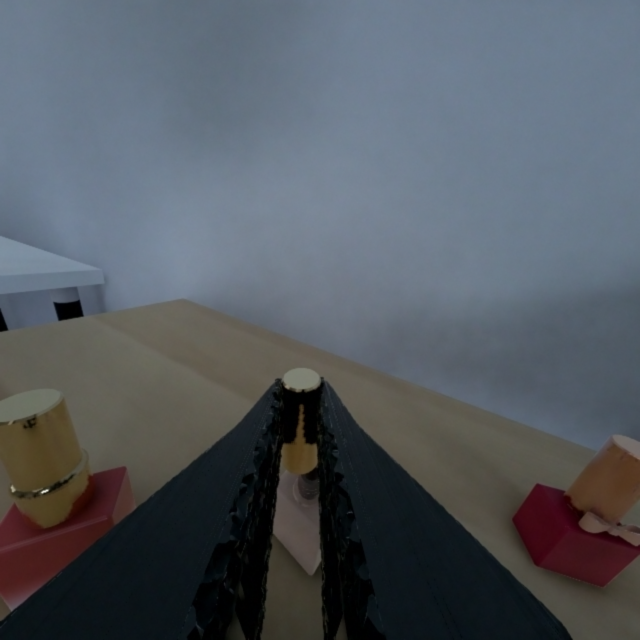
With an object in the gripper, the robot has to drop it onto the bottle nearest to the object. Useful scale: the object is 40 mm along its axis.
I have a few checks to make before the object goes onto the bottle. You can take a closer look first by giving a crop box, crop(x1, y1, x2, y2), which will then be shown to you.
crop(220, 390, 350, 520)
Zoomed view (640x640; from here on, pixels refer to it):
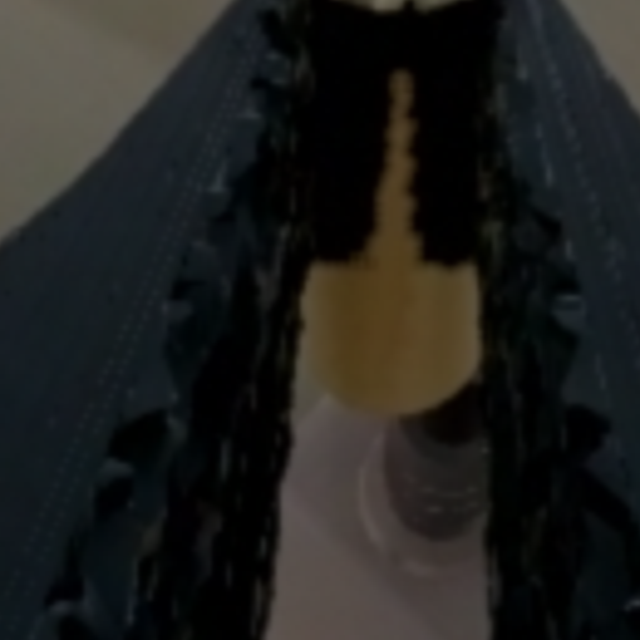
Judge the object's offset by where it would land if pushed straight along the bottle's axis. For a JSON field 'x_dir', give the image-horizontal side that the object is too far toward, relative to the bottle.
left
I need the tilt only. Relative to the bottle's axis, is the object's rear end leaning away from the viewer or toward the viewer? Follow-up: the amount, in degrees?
toward, 0.6 deg
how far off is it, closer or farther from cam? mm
closer, 0.9 mm
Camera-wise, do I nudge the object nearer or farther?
farther
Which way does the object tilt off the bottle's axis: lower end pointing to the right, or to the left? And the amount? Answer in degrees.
right, 5.2 deg
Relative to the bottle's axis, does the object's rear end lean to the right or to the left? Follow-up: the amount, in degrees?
left, 5.2 deg
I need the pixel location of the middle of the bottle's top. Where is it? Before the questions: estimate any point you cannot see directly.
x=452, y=409
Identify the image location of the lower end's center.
x=394, y=324
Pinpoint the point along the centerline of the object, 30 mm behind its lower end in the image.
x=399, y=43
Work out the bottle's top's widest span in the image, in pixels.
115 px
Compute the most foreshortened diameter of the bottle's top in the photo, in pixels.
107 px
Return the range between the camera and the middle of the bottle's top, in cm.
12.3 cm
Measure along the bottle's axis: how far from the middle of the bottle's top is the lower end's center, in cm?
1.02 cm
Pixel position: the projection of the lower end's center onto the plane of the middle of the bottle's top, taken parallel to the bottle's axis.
x=382, y=406
